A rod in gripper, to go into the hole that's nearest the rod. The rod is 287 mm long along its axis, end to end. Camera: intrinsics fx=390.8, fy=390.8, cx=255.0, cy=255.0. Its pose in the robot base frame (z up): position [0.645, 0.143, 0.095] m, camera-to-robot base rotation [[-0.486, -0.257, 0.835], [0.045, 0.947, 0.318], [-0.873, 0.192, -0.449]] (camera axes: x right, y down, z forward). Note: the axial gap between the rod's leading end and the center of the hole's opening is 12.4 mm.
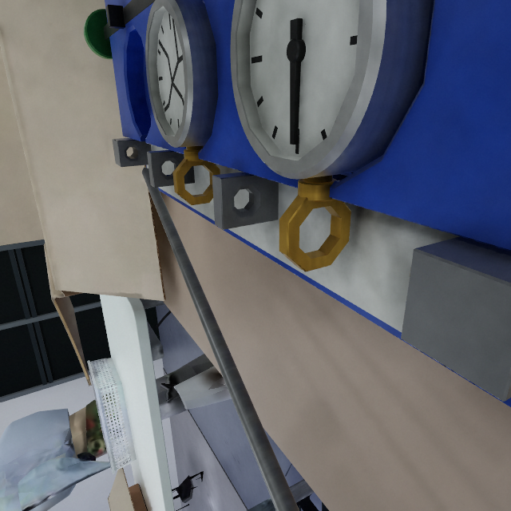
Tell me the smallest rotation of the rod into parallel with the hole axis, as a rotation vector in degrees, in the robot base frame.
[0, -6, 17]
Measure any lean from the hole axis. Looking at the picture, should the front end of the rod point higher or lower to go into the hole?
lower
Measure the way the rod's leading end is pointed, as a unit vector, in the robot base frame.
[0.93, -0.35, -0.10]
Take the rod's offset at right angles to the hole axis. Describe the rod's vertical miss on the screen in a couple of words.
Too far down
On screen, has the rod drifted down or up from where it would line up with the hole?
Down
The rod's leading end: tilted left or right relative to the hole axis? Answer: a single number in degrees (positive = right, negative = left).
+5
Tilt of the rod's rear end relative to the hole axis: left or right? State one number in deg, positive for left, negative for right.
+5
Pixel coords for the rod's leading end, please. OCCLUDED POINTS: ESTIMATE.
(144, 168)
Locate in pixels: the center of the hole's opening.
(132, 153)
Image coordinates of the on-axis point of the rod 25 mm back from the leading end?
(153, 188)
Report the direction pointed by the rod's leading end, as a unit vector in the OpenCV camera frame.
[-0.38, -0.59, 0.71]
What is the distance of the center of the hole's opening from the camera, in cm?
24.9 cm
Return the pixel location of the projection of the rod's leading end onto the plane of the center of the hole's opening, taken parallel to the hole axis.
(139, 165)
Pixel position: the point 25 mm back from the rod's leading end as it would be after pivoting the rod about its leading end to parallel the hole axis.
(157, 174)
